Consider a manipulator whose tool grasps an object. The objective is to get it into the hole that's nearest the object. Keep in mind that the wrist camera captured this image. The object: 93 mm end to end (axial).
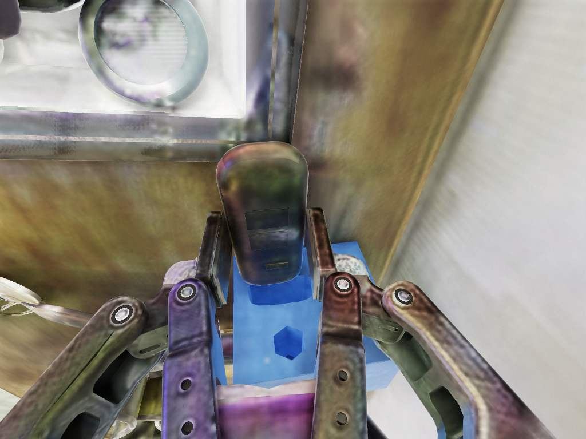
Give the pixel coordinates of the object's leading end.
(271, 278)
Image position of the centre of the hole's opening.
(281, 290)
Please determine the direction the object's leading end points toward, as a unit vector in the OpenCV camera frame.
[-0.01, 0.66, 0.75]
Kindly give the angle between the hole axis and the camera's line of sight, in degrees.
33.0 degrees
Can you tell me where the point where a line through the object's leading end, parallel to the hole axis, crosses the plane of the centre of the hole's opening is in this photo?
(272, 281)
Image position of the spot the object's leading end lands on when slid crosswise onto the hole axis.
(281, 287)
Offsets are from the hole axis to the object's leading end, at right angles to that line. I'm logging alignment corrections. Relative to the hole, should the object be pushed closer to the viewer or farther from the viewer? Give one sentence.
It should be pushed closer to the viewer.
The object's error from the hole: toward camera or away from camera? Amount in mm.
Away from camera, 7.1 mm.
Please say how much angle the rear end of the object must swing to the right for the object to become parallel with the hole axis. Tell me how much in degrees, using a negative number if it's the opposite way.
-0.3
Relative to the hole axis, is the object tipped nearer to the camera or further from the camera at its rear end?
nearer
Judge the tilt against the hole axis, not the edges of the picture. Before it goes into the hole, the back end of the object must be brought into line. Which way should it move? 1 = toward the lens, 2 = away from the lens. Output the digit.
2
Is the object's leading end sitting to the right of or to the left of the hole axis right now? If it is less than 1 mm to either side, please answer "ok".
left
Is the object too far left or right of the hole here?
left
